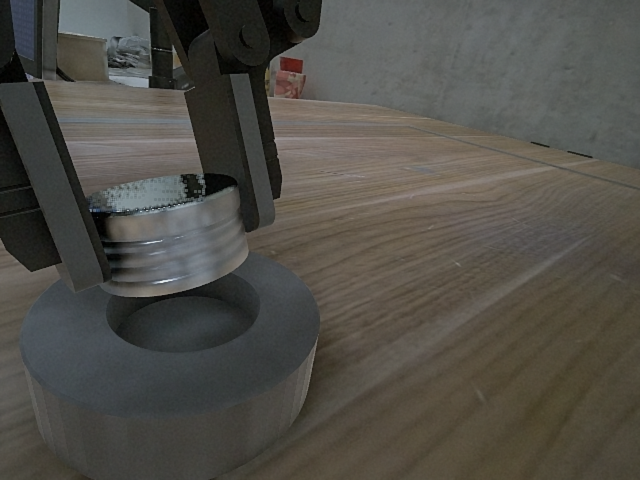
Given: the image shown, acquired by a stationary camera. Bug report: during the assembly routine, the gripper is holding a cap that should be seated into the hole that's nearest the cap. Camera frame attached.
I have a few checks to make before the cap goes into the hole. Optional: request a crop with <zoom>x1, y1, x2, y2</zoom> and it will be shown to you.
<zoom>0, 150, 280, 430</zoom>
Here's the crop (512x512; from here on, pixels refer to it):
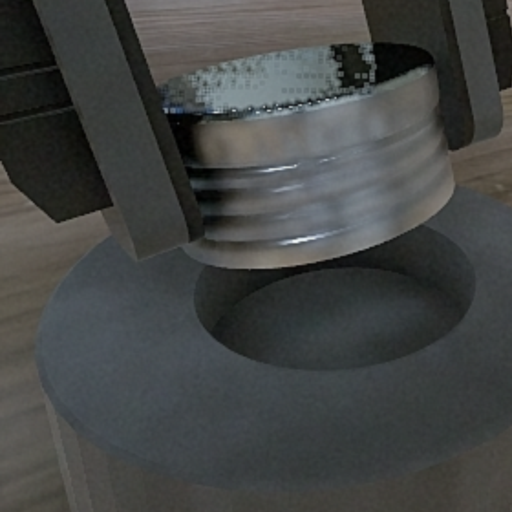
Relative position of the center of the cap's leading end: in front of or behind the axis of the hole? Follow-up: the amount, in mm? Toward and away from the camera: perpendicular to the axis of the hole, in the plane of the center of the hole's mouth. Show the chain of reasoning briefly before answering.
Lower end at (324, 203), hole at (343, 278)
Gap along the axis ≈ 10.7 mm
Pushed straight in, it lands at (325, 268)
Its miss has a component of 10.6 px away from the viewer
Scale that way ≈ 4.09 px/mm
Offset = 10.6 / 4.09 = 2.6 mm
So: 2.6 mm behind
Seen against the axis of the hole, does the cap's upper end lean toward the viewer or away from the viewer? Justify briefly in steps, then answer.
If it were straight, the cap would be seen about 60° from end-on
It's seen about 69° from end-on
Its upper end leans 69 - 60 = 9° away from the viewer, so its lower end points toward the viewer
So: away
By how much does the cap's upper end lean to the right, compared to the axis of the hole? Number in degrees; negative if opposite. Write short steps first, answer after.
Lower end at (324, 203)
10 mm back along its center line: (308, 134)
If it were straight, that would be at (324, 136)
The difference has a component of 16.6 px to the left
At about 8.2 px/mm, that's 16.6 / 8.2 = 2.0 mm
Its upper end leans asin(2.0 / 10) = 12° that way, so its lower end points to the right
So: -12
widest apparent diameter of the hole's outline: 283 px
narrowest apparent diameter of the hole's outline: 158 px
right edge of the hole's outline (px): (474, 271)
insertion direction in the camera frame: [-0.15, 0.89, 0.42]
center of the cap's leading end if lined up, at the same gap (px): (344, 212)
